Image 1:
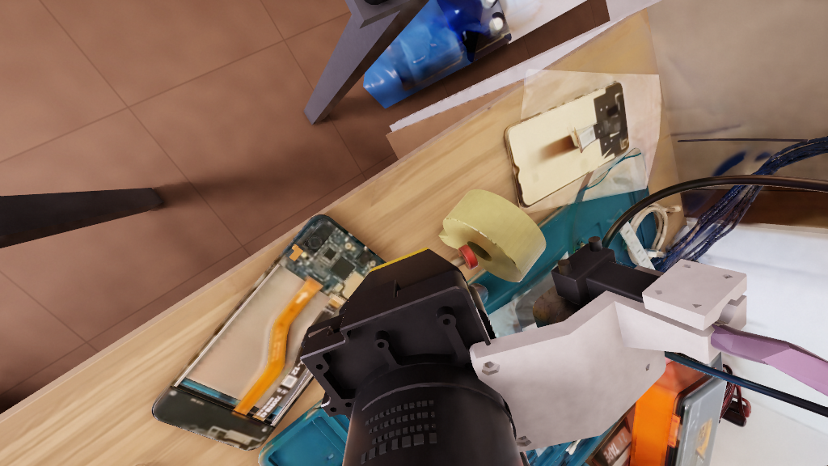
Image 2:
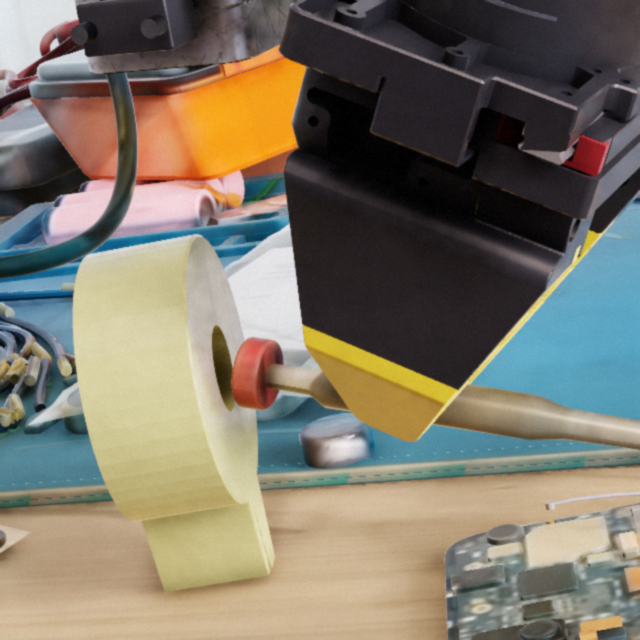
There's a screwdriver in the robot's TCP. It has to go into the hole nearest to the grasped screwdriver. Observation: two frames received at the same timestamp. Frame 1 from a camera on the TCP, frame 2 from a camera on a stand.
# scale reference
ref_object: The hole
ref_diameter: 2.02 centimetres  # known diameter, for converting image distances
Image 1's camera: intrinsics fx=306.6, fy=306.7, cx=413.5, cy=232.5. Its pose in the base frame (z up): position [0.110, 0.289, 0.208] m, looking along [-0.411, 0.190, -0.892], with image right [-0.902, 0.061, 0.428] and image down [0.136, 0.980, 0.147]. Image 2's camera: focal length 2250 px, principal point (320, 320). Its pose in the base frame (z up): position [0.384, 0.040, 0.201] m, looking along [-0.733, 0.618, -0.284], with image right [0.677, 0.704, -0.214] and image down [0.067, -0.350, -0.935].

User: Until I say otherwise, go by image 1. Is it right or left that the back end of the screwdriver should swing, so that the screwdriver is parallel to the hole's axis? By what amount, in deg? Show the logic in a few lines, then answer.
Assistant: Leading end at (472, 254)
10 mm back along its center line: (458, 262)
If it were straight, that would be at (462, 266)
The difference has a component of 5.7 px left
At about 1.55 px/mm, that's 5.7 / 1.55 = 3.7 mm
Its back end leans asin(3.7 / 10) = 22° that way, so its leading end points right
Answer: Right, 22°
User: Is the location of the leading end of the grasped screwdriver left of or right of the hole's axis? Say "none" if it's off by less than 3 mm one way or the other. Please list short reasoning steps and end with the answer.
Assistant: Leading end at (472, 254), hole at (479, 251)
Gap along the axis ≈ 5.1 mm
Pushed straight in, it lands at (476, 249)
Its miss has a component of 3.6 px left
Scale that way ≈ 1.54 px/mm
Offset = 3.6 / 1.54 = 2.3 mm
Answer: none
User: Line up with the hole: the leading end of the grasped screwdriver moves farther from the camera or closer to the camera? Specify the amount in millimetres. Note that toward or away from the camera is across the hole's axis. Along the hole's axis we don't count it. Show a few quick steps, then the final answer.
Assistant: Image 1: leading end at (472, 254), hole at (479, 251)
Image 2: leading end at (244, 371), hole at (223, 368)
Let g be the gap along the axis, d the offset away from image 1's camera, and s the offset to the right in image 1
s ≈ -2.3 mm
In image 1 it looks 4.8 mm out along the axis: 0.96 g + 0.28 d = 4.8
In image 2 it looks 1.6 mm across the axis (down is positive): 0.59 d - 0.81 s = 1.6
Solving: g = 5.1 mm, d = -0.4 mm
Answer: Farther, 0.4 mm
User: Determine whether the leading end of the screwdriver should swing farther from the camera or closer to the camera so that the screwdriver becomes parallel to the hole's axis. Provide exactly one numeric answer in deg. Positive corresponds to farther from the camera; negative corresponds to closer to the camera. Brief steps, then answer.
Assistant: If it were straight, the screwdriver would be seen about 75° from end-on
It's seen about 77° from end-on
Its back end leans 77 - 75 = 2° farther from the camera, so its leading end points closer to the camera
Answer: 2
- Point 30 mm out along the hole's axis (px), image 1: (451, 286)
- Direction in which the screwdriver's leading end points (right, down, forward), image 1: [0.88, -0.46, 0.09]
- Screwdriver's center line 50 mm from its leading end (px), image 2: (450, 404)
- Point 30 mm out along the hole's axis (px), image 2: (350, 345)
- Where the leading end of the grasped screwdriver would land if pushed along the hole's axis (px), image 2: (223, 375)
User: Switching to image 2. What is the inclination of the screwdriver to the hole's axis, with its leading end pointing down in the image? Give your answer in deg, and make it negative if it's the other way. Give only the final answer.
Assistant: -18
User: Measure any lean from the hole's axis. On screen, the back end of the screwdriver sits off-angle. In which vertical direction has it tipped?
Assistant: Down
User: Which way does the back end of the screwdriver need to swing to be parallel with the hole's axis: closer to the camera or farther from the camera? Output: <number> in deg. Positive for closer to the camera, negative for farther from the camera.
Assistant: -12
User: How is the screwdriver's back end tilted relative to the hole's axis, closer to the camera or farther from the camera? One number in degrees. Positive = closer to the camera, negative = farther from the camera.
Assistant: 12
